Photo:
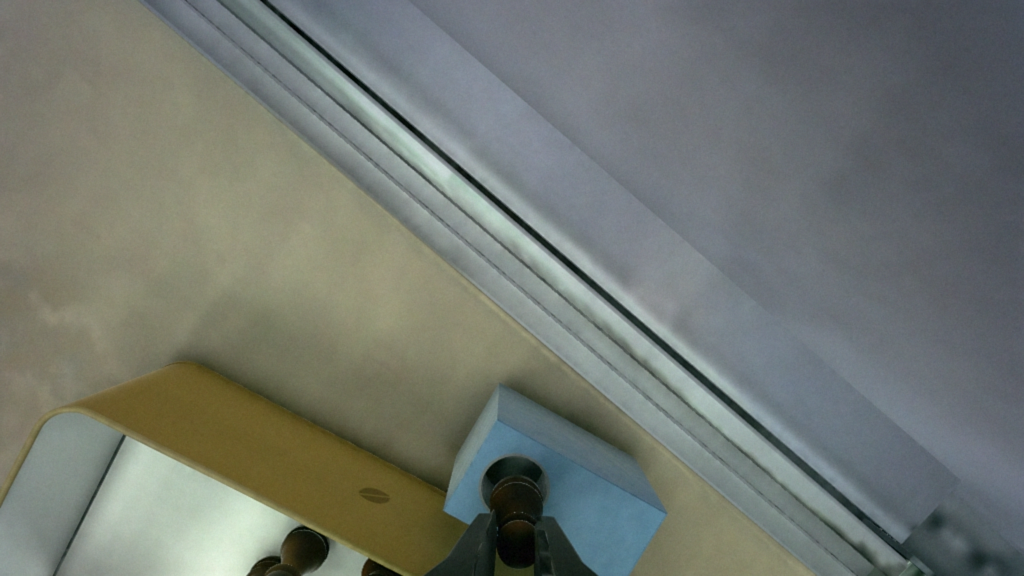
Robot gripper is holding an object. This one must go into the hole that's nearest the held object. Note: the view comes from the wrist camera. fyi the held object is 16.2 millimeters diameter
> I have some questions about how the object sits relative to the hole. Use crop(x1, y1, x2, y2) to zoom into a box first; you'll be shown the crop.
crop(450, 406, 620, 576)
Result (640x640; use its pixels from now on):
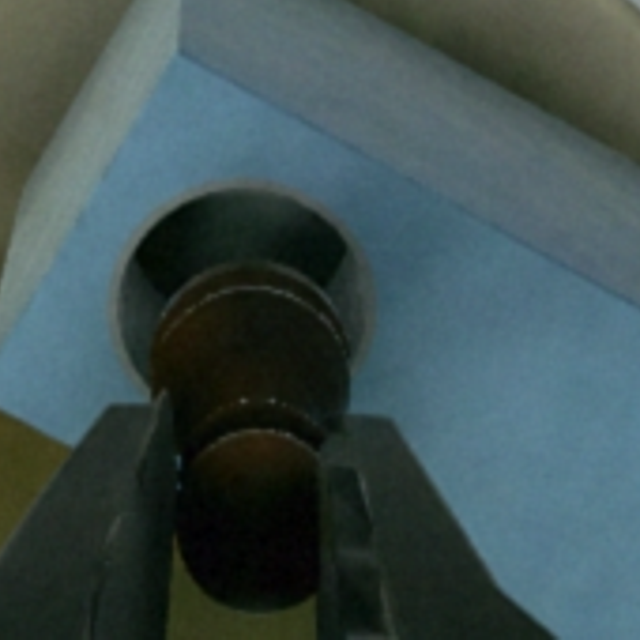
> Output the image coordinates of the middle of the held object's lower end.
[249, 346]
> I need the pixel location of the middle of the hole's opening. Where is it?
[242, 308]
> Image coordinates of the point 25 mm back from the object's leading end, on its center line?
[259, 532]
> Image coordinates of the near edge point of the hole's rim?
[238, 187]
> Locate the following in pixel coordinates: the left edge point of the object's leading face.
[152, 350]
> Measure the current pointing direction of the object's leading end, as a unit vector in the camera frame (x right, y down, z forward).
[-0.02, -0.09, 1.00]
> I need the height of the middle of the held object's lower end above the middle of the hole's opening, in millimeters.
1.7 mm
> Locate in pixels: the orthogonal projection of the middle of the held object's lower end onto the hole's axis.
[242, 319]
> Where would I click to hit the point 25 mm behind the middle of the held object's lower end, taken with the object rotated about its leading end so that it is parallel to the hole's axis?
[255, 532]
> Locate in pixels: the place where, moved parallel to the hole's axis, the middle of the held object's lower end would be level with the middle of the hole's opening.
[248, 336]
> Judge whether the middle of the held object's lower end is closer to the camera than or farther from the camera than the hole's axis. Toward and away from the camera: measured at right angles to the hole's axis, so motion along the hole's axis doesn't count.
farther
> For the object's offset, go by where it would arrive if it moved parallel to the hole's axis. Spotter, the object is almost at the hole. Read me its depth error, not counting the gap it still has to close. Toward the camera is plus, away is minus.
-2.4 mm
